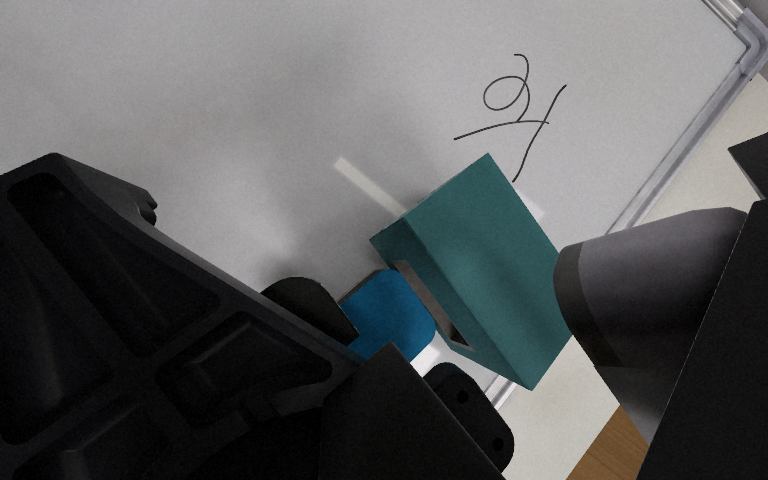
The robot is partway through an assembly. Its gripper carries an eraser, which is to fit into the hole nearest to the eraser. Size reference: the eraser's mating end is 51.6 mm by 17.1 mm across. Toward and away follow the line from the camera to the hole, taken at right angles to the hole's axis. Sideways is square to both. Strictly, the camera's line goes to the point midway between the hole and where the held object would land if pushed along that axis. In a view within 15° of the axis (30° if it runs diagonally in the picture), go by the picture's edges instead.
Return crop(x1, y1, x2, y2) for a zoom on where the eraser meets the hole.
crop(310, 200, 510, 400)
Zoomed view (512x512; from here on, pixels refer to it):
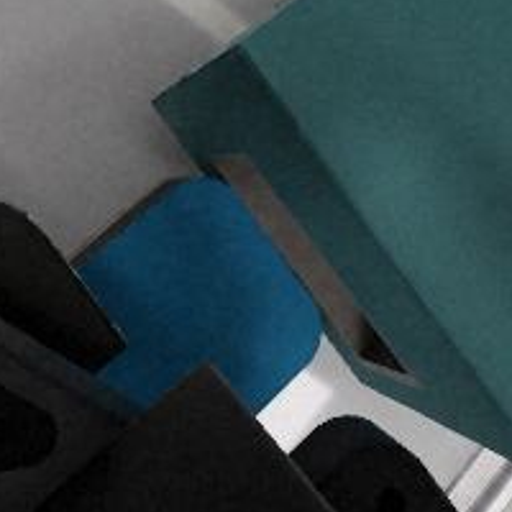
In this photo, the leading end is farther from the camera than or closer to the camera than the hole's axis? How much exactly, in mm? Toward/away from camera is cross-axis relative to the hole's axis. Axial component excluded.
Farther, 14.5 mm
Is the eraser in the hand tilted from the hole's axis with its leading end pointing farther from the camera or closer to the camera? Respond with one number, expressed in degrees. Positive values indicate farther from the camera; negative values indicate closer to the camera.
1
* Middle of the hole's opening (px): [308, 267]
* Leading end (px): [262, 243]
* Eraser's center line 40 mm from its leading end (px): [127, 363]
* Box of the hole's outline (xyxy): [216, 165, 406, 374]
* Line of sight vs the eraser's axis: 73°
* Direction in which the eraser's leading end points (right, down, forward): [0.76, -0.56, 0.33]
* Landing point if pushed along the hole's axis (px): [262, 243]
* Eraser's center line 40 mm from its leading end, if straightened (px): [129, 365]
